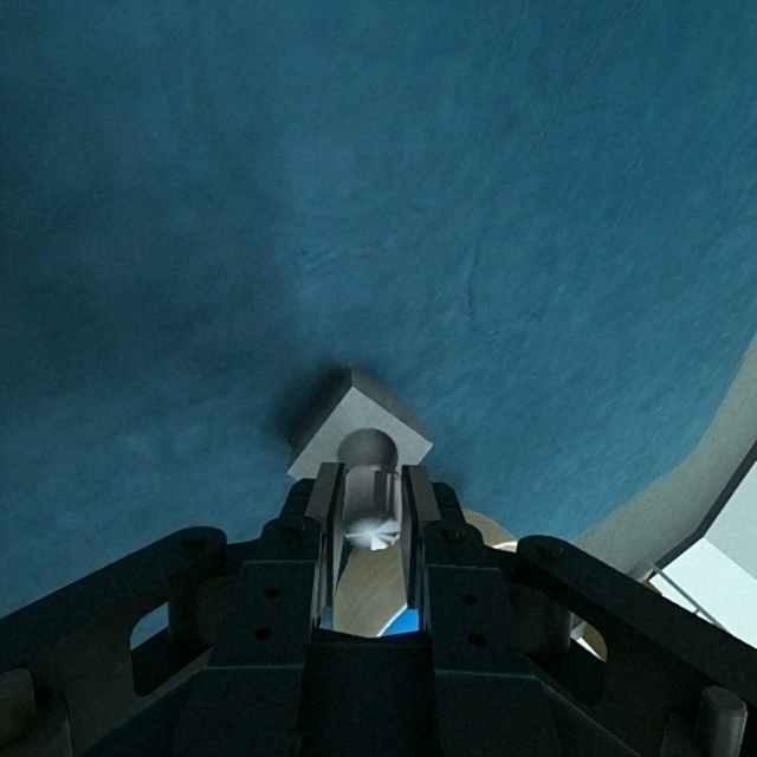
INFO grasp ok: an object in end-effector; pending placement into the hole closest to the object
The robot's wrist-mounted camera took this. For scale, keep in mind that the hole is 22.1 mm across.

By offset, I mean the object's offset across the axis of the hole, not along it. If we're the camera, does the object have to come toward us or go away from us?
away from us
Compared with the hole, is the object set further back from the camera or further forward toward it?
Further forward
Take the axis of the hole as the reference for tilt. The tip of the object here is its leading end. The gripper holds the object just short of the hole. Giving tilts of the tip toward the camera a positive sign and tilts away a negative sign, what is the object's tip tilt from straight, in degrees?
+22°
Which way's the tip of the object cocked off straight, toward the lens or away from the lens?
Toward
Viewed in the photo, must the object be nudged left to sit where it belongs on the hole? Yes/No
Yes
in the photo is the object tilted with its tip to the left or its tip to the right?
right
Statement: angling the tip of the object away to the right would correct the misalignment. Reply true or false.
false
